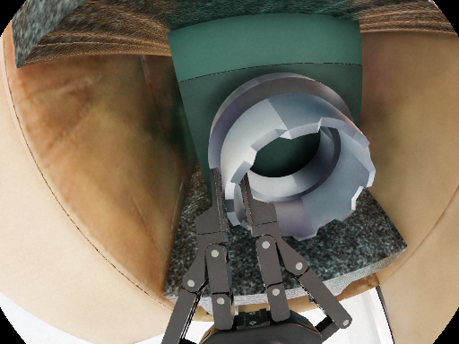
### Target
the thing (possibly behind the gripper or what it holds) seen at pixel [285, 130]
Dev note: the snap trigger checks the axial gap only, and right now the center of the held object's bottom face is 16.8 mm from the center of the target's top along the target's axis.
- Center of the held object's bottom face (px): (281, 143)
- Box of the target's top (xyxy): [165, 19, 359, 221]
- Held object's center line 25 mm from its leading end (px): (289, 160)
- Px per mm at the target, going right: 1.0
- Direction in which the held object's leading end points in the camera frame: [-0.03, -0.61, 0.79]
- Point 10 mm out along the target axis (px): (288, 134)
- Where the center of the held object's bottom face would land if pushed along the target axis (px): (276, 136)
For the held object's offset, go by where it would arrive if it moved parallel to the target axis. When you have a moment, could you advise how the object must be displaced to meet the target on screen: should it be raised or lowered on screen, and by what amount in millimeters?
Raised, 5.7 mm
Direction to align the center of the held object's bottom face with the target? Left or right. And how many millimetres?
7.4 mm right
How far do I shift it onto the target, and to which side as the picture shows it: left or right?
7.4 mm to the right
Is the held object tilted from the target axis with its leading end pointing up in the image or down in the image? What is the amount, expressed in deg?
4.6° up
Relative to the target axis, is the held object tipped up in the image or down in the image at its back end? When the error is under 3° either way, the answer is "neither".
Down
